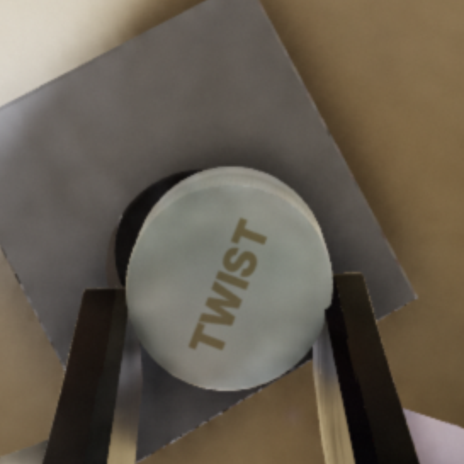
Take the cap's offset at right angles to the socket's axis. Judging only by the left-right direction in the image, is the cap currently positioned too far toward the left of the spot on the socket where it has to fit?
No
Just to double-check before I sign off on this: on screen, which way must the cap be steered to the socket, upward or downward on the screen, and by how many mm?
Downward, 1.3 mm
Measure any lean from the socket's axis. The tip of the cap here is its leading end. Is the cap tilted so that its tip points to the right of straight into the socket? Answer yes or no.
yes
